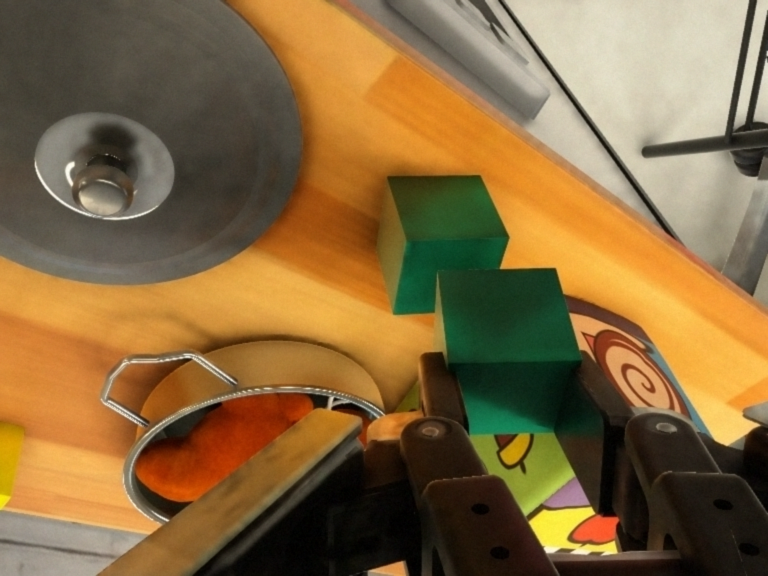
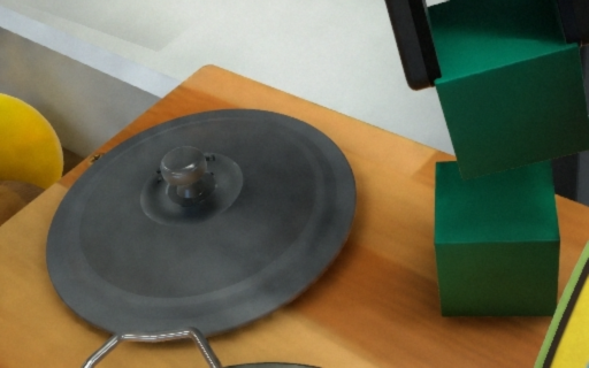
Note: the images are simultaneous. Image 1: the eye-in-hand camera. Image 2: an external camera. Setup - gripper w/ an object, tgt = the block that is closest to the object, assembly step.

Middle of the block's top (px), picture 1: (449, 278)
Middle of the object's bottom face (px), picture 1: (491, 307)
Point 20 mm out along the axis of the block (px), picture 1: (468, 330)
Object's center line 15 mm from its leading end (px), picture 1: (499, 352)
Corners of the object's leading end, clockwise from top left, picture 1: (437, 269), (556, 266), (538, 342), (432, 344)
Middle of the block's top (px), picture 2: (494, 198)
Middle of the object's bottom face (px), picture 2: (514, 124)
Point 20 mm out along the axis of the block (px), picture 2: (492, 137)
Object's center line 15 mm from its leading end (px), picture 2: (504, 76)
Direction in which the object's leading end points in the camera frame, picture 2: [0.33, 0.68, 0.66]
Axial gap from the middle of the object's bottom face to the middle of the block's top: 18 mm
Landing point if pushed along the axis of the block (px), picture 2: (514, 179)
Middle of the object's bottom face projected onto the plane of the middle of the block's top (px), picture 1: (472, 260)

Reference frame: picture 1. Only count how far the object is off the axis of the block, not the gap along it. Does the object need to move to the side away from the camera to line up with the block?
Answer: Yes

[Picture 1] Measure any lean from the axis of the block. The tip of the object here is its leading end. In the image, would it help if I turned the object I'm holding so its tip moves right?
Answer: No

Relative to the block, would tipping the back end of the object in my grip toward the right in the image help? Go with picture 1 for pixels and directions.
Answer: Yes

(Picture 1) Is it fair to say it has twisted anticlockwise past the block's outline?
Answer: Yes

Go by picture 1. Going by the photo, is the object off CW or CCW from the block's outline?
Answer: It's off 7.3° CCW.

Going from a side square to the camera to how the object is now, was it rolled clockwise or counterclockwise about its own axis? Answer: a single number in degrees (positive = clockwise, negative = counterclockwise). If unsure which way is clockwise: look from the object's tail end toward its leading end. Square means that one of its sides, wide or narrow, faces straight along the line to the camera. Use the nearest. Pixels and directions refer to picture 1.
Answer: 12.8
